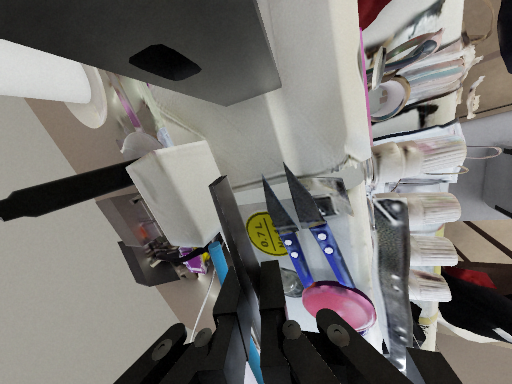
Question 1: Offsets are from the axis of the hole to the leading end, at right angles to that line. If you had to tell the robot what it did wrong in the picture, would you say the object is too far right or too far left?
I'd say it's too far right.
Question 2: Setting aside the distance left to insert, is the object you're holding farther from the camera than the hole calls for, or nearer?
Farther
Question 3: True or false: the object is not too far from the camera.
False
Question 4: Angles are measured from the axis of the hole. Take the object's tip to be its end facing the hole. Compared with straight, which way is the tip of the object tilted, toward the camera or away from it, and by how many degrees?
Toward the camera, 4°
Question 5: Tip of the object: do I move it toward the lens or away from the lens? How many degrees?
Away from the lens, 4°
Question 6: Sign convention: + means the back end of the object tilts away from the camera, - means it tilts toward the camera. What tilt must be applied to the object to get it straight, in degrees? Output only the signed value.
-4
